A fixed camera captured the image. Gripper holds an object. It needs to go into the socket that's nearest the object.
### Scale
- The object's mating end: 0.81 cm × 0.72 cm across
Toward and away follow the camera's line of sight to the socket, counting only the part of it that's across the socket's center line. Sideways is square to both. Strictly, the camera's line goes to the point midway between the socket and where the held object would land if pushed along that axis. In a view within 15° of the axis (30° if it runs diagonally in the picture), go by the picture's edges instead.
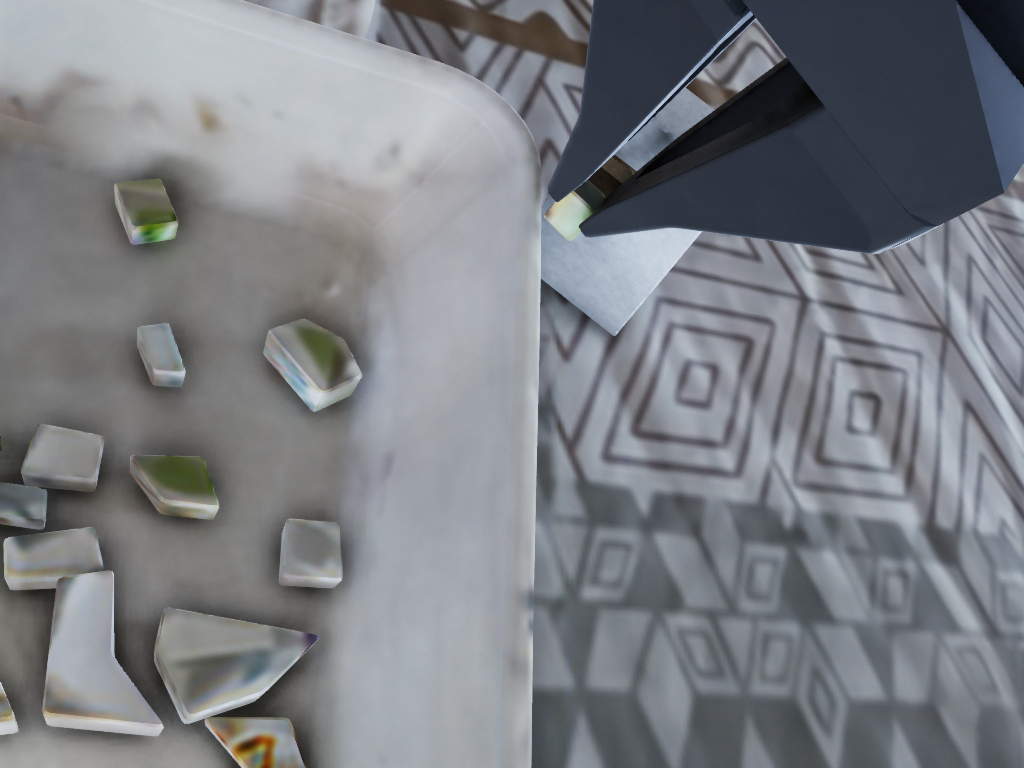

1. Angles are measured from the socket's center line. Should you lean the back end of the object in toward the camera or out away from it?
away

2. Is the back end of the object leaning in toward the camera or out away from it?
toward

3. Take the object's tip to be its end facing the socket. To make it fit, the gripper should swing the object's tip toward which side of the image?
Right

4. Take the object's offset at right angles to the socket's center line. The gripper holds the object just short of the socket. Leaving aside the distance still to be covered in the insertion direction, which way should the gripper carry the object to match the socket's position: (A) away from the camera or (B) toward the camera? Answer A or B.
A

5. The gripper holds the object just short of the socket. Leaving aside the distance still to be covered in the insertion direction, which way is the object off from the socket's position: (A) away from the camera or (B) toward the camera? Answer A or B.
B

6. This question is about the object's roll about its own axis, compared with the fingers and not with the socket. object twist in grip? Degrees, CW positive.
-7°

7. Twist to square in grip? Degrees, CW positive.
+7°

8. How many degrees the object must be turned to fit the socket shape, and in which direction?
8° counterclockwise

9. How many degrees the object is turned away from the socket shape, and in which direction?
8° clockwise

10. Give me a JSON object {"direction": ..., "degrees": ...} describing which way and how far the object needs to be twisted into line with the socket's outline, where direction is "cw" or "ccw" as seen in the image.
{"direction": "ccw", "degrees": 8}
